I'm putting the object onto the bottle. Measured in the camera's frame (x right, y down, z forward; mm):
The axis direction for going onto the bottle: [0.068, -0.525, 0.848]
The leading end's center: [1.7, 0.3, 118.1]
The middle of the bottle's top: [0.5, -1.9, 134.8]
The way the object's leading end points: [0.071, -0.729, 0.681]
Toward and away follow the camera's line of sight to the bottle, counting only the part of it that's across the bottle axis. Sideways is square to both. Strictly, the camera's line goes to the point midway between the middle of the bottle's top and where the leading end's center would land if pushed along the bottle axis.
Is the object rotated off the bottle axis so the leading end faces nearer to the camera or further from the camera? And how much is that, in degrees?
nearer, 15°
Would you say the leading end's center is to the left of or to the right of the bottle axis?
right
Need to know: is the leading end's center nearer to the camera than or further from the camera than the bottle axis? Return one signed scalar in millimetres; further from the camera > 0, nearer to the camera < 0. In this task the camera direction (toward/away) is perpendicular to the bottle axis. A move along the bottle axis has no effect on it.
-7
